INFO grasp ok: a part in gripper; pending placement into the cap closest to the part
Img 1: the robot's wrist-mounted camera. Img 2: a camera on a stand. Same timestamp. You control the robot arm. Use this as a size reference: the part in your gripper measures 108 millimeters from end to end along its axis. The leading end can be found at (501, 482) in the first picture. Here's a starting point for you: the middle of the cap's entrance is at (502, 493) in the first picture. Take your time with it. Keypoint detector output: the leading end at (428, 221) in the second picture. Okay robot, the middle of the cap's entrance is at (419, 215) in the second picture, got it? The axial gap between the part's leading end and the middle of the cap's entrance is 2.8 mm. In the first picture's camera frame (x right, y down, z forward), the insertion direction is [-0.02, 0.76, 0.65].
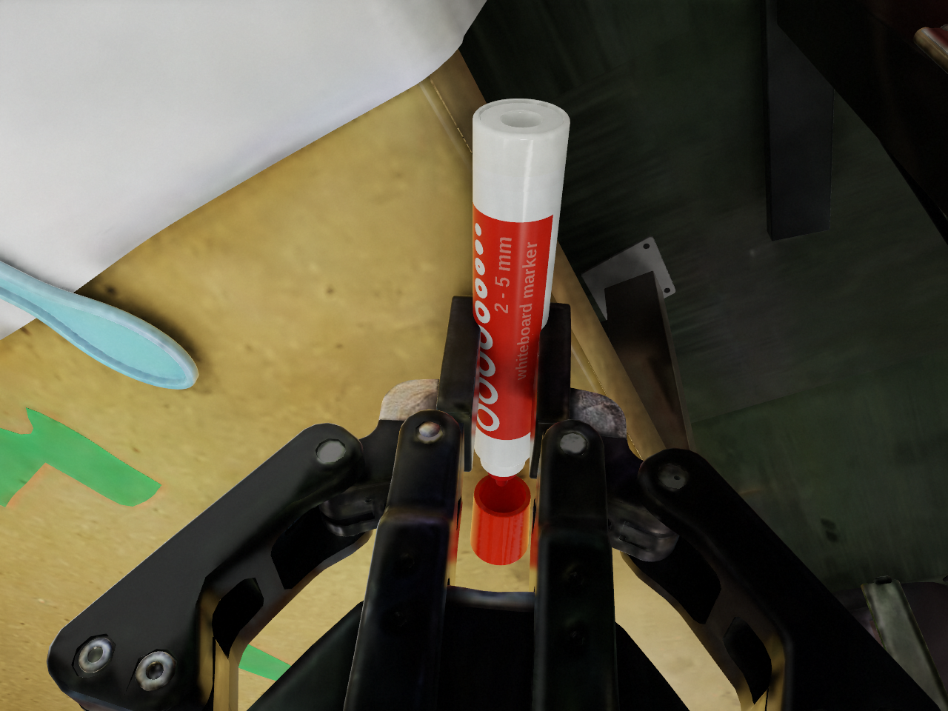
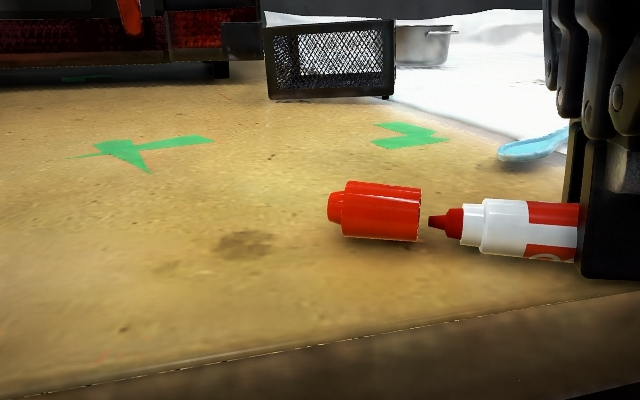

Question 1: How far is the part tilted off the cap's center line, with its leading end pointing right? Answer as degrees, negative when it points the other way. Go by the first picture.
0

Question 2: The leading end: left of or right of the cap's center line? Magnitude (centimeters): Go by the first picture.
0.0 cm

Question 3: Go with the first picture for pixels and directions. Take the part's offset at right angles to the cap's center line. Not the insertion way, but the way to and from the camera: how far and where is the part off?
2 mm too far from the camera

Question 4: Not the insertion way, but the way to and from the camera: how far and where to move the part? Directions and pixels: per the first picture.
2 mm closer to the camera

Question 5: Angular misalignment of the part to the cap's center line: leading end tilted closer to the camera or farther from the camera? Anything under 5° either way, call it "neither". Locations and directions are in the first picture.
neither

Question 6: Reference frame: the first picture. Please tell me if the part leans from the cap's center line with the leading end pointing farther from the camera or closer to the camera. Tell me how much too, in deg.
farther, 1°

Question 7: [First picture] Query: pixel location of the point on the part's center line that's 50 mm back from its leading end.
(508, 350)

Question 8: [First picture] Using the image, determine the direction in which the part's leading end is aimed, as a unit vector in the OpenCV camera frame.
[-0.01, 0.76, 0.66]

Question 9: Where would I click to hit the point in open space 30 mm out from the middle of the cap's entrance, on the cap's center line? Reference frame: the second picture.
(523, 224)

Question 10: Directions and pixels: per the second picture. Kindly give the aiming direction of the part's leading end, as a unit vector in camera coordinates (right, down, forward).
[-0.97, -0.07, 0.23]

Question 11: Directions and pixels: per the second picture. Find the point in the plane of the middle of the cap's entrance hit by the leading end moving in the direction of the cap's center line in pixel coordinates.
(418, 220)

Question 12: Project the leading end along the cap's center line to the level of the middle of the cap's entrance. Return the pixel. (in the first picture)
(501, 488)

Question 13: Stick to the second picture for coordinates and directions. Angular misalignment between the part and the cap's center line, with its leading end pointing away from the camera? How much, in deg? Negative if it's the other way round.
0
